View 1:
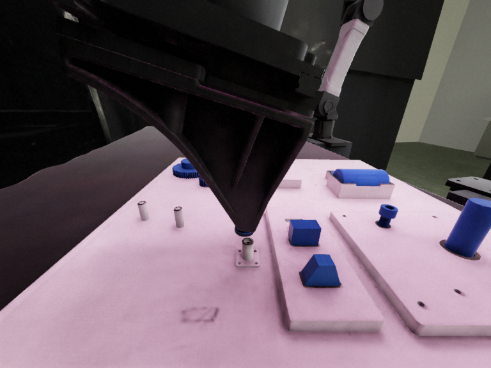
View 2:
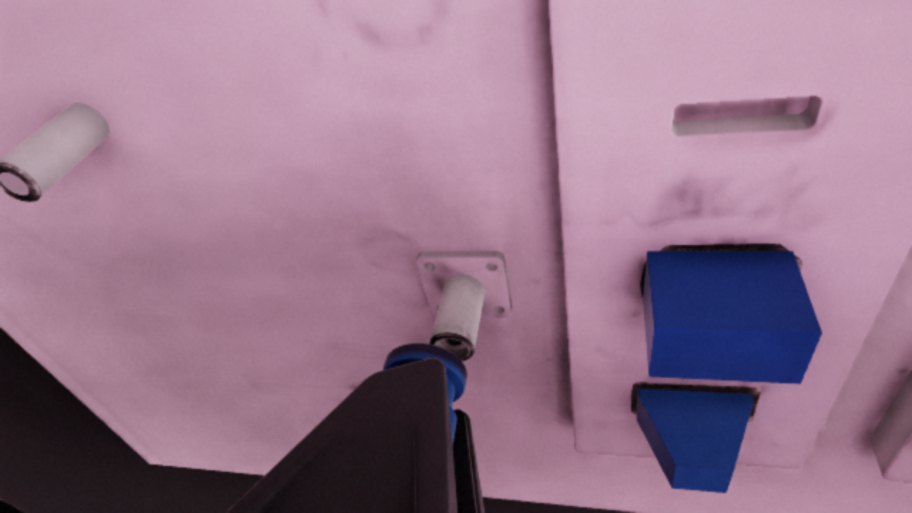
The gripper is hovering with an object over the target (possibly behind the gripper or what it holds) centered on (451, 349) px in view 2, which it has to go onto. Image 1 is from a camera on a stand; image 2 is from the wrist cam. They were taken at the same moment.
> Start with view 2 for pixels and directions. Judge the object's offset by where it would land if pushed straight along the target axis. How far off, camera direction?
2.0 mm too close to the camera.

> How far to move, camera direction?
2.0 mm away from the camera.

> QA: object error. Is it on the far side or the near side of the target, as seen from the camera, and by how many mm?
Near side, 2.0 mm

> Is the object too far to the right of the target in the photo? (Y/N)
N

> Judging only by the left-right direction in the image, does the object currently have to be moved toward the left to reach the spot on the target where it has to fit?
No
